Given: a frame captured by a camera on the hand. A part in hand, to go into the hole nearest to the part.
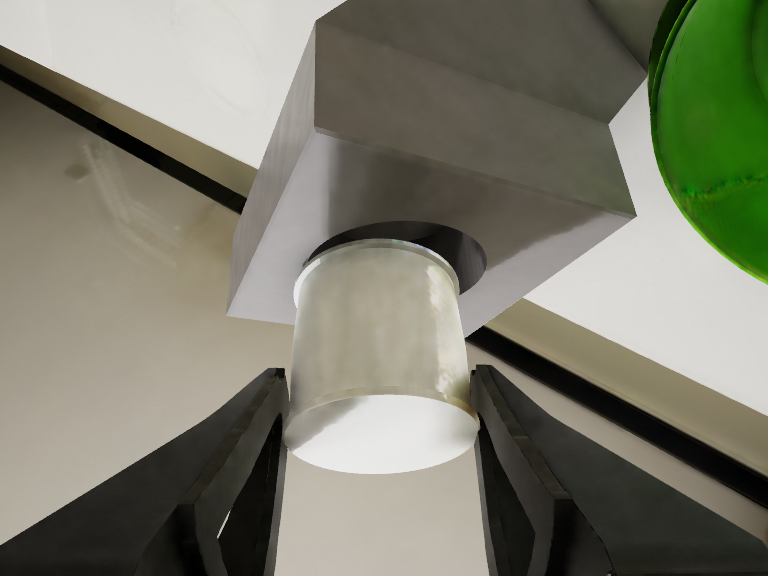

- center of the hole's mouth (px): (396, 272)
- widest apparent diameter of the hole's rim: 182 px
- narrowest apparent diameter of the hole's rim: 89 px
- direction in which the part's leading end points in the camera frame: [-0.03, -0.79, 0.62]
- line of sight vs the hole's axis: 61°
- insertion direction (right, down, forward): [-0.05, -0.88, 0.47]
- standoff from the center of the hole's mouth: 4.4 mm
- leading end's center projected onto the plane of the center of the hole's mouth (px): (376, 280)
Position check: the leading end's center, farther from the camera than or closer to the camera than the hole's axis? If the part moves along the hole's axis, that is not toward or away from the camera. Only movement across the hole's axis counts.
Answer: farther
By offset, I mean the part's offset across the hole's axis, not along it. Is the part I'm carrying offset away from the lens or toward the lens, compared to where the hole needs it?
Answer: It's offset away from the lens.
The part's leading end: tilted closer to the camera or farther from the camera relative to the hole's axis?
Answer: farther
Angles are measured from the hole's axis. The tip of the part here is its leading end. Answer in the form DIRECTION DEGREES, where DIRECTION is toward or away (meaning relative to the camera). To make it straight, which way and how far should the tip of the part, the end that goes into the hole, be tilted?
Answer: toward 10
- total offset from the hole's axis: 7.3 mm
